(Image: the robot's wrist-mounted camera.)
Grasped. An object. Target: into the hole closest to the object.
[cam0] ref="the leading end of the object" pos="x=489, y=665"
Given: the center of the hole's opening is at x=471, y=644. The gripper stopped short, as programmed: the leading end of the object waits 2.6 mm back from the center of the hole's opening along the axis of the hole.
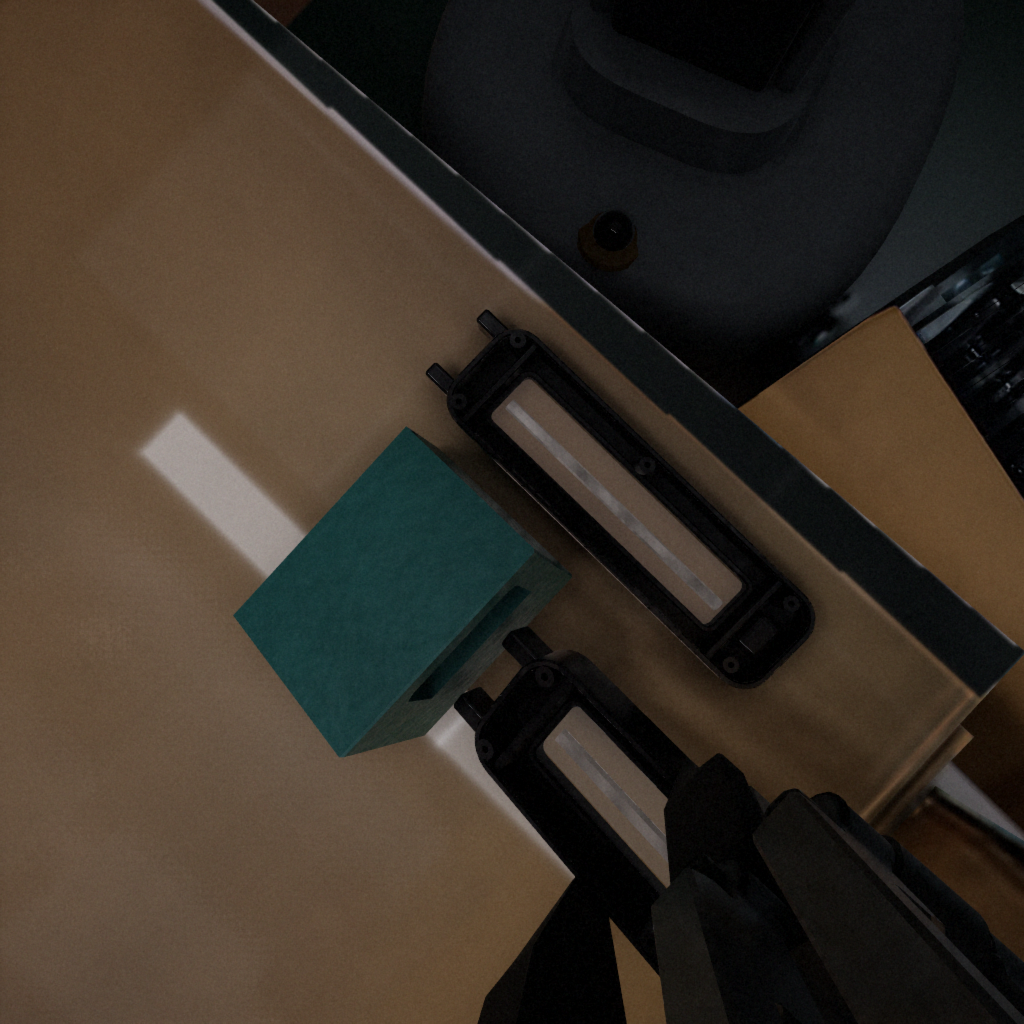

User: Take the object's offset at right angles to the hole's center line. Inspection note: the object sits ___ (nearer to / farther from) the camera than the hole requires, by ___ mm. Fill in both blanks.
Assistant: Farther from, 14.8 mm

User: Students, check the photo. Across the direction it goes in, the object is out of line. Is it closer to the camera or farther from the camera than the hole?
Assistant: Farther

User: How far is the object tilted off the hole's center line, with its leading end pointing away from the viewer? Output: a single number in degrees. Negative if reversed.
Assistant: +1
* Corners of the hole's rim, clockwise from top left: x=514, y=584, x=531, y=591, x=431, y=698, x=404, y=702
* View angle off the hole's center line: 75°
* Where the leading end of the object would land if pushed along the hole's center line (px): x=481, y=656

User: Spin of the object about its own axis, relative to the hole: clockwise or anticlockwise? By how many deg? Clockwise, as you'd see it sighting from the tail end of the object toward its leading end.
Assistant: Anticlockwise, 17°
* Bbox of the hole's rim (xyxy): [404, 584, 531, 702]

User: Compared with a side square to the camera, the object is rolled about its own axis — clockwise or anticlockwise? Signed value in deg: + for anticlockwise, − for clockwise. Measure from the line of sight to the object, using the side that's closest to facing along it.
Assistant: +30
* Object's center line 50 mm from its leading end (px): x=656, y=846

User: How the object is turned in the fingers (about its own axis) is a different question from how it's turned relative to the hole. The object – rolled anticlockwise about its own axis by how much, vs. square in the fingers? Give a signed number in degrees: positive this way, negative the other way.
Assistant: +11
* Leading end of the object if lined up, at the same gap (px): x=479, y=653
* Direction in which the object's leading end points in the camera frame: [-0.68, -0.63, 0.38]
